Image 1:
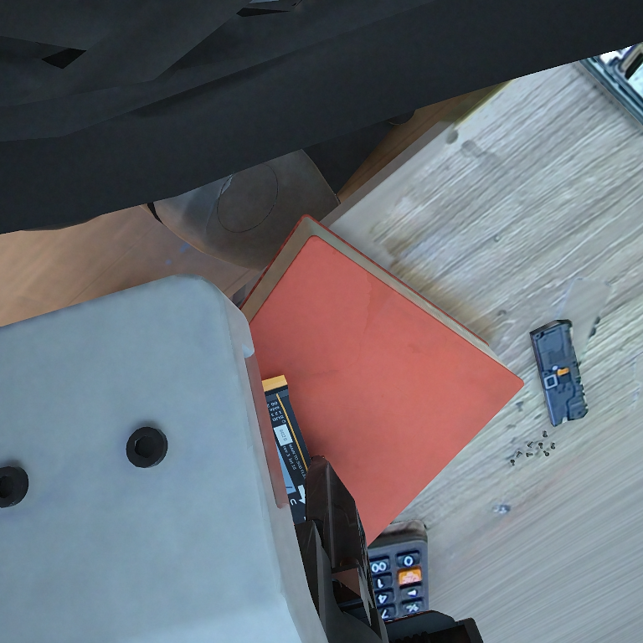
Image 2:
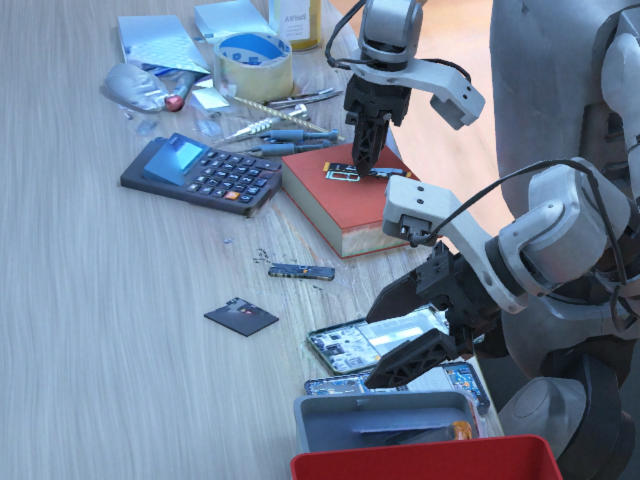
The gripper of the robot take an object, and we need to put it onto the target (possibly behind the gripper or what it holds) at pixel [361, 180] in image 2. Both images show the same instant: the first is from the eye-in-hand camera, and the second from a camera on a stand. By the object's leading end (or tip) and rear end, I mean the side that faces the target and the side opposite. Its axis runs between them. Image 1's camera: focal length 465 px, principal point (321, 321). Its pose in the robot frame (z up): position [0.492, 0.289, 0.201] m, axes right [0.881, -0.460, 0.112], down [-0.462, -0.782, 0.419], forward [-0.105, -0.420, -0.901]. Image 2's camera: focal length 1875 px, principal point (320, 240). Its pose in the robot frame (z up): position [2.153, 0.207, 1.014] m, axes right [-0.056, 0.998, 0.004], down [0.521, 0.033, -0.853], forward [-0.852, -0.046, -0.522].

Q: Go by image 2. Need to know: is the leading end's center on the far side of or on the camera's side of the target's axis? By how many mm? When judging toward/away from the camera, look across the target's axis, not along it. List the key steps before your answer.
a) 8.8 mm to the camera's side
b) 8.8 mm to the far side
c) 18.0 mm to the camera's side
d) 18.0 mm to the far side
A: Image 2: leading end at (366, 173), target at (361, 180)
Image 1: leading end at (291, 463), target at (314, 455)
Let g be the gap along the axis, d the offset away from image 2's camera, and s the offset to the right in image 2
s ≈ 5.1 mm
In image 2 it looks 8.1 mm out along the axis: 0.87 g + 0.49 d = 8.1
In image 1 it looks -10.1 mm across the axis (right is positive): -0.92 d - 0.39 s = -10.1
Solving: g = 4.3 mm, d = 8.8 mm
Answer: b
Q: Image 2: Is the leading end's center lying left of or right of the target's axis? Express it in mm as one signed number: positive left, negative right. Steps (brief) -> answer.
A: Leading end at (366, 173), target at (361, 180)
Gap along the axis ≈ 4.3 mm
Pushed straight on, it lands at (366, 176)
Its miss has a component of 4.9 px right
Scale that way ≈ 0.95 px/mm
Offset = 4.9 / 0.95 = 5.2 mm
Answer: -5.2
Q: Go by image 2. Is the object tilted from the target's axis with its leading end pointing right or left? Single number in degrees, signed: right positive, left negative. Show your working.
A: Leading end at (366, 173)
10 mm back along its center line: (366, 164)
If it were straight, that would be at (366, 164)
The difference has a component of 0.1 px right
At about 0.95 px/mm, that's 0.1 / 0.95 = 0.1 mm
Its rear end leans asin(0.1 / 10) = 1° that way, so its leading end points left
Answer: -1
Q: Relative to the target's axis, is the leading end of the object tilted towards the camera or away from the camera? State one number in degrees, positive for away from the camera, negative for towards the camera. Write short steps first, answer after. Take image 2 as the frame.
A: If it were straight, the object would be seen about 61° from end-on
It's seen about 61° from end-on
Its rear end leans 61 - 61 = 0°
Answer: 0
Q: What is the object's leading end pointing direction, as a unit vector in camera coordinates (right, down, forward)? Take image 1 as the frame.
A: [-0.10, -0.41, 0.90]
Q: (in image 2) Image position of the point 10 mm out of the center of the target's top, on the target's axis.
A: (361, 172)
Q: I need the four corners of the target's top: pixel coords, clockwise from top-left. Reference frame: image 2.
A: (280, 156), (379, 136), (446, 205), (341, 228)
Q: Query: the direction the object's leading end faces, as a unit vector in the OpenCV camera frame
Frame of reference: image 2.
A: [-0.01, 0.86, 0.52]
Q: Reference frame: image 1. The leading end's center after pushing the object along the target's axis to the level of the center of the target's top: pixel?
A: (291, 456)
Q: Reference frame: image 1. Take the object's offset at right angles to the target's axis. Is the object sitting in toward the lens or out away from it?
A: in
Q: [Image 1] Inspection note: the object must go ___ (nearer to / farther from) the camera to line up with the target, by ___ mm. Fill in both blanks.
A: Farther from, 0.9 mm
